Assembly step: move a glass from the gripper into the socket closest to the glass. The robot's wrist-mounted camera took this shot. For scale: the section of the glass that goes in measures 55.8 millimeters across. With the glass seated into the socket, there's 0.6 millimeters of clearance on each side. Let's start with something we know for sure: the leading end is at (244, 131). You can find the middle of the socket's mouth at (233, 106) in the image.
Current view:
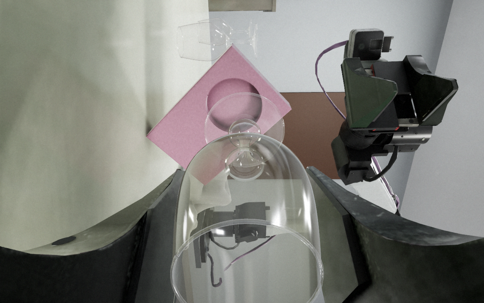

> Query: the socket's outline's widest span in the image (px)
57 px
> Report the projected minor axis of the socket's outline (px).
54 px
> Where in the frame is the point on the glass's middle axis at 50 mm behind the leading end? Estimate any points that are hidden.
(244, 166)
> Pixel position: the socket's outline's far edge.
(231, 132)
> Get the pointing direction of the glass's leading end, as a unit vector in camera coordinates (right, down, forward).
[0.00, -0.45, 0.89]
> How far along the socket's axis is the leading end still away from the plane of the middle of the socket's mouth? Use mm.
Hard to tell from this far: roughly 81 to 112 mm. A closer look would settle it.
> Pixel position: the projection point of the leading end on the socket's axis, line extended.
(228, 146)
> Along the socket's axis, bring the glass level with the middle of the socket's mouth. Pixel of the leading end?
(245, 94)
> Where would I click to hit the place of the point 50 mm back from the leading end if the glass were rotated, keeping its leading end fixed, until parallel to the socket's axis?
(243, 165)
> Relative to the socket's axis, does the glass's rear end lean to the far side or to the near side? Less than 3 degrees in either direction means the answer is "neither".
neither
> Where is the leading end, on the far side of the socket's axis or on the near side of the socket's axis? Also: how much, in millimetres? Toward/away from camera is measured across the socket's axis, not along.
near side, 13.0 mm
